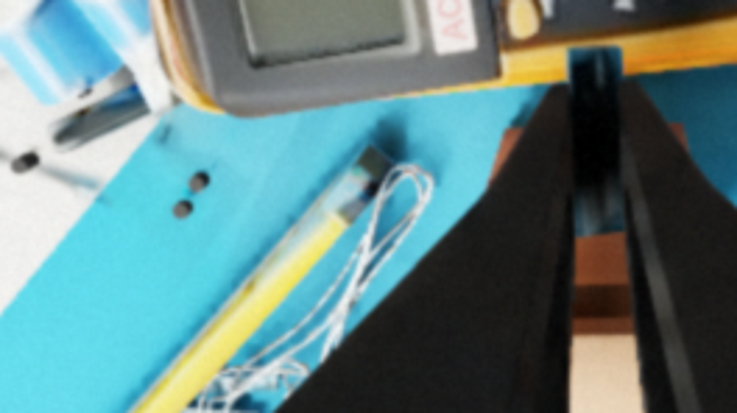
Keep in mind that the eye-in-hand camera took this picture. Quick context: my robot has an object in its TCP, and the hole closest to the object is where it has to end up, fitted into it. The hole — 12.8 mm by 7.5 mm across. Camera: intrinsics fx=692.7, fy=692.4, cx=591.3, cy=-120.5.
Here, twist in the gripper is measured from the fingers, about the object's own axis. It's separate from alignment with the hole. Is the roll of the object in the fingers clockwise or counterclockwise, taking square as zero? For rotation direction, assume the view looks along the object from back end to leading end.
Counterclockwise
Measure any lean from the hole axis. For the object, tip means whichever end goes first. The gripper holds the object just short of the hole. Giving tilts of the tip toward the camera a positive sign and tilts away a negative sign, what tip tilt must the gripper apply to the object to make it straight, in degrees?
-13°
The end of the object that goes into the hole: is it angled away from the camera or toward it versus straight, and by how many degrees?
Toward the camera, 13°
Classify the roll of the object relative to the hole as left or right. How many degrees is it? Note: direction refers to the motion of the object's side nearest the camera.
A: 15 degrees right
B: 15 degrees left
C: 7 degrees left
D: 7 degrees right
A
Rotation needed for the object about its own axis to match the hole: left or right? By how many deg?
Left, 15 degrees
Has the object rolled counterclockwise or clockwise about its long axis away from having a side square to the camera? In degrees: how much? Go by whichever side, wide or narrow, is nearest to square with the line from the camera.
Counterclockwise, 13 degrees
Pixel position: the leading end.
(600, 232)
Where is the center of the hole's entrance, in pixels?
(593, 300)
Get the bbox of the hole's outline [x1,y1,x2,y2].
[552, 283, 634, 319]
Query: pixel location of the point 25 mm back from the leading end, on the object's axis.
(594, 71)
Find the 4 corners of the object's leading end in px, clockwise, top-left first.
(569, 231), (625, 223), (632, 232), (574, 240)
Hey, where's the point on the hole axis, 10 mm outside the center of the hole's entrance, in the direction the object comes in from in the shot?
(590, 241)
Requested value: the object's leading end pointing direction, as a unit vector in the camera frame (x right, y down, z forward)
[0.04, 0.99, -0.12]
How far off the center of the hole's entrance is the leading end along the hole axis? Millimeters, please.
10 mm
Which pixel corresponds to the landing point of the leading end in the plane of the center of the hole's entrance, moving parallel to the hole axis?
(603, 292)
